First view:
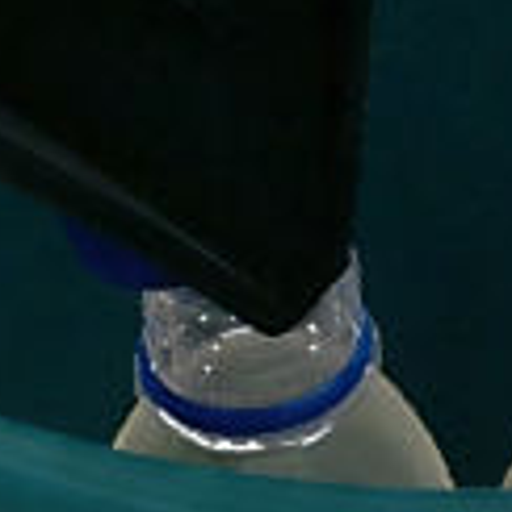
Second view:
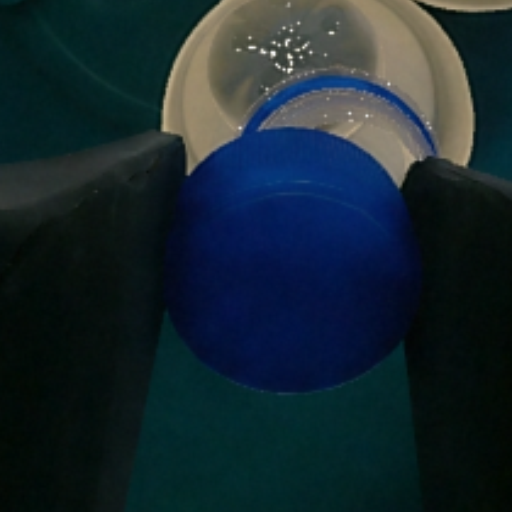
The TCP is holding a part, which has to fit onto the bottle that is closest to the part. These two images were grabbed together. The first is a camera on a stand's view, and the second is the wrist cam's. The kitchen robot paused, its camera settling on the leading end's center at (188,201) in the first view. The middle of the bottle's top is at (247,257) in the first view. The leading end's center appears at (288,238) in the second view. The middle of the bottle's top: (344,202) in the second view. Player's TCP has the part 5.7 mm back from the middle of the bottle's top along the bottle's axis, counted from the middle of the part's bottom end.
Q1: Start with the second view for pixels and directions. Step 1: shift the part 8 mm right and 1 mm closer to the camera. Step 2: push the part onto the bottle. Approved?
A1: No. Swing the part's rear end 10.9 degrees closer to the camera, pivoting on its leading end. Then make that move, and push it straight on.
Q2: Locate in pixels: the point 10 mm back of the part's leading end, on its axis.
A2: (291,280)
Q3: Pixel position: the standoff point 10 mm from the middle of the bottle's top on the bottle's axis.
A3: (352,224)
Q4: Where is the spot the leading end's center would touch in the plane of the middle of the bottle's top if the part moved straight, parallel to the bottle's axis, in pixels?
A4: (286,225)
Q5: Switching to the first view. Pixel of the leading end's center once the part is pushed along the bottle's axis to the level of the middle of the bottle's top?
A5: (194,239)
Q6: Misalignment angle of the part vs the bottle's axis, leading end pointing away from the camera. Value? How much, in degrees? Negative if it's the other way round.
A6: 5.6
